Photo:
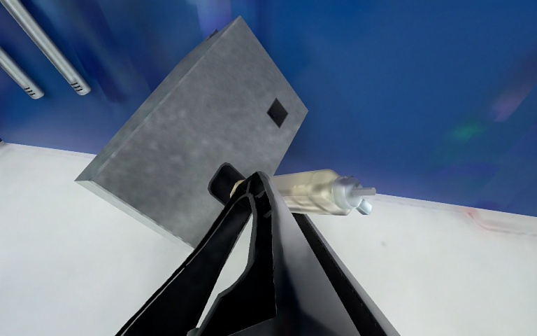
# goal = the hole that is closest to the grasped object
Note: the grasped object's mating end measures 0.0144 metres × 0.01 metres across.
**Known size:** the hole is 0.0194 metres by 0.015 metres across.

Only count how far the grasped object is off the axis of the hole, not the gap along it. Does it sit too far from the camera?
Yes.
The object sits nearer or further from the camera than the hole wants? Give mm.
Further, 5.9 mm.
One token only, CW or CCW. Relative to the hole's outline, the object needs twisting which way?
CW
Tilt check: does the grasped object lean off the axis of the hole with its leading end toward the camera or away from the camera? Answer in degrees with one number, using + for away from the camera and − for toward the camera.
6
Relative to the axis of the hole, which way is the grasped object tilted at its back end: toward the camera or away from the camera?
toward
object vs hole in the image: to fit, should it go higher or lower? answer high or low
high
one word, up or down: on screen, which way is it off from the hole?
down
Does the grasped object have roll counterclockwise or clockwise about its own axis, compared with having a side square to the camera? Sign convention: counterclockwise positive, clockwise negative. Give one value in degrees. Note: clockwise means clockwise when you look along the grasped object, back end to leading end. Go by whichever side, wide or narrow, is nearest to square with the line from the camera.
-30
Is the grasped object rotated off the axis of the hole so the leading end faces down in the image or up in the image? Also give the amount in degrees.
down, 3°
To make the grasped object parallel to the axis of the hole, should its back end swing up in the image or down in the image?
down
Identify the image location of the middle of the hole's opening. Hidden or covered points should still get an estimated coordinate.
(231, 188)
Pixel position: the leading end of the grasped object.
(243, 196)
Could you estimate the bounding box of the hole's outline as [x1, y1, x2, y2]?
[207, 161, 253, 214]
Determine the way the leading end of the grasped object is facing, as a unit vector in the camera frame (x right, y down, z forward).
[-0.59, 0.10, 0.80]
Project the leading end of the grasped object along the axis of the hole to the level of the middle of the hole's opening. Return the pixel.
(242, 196)
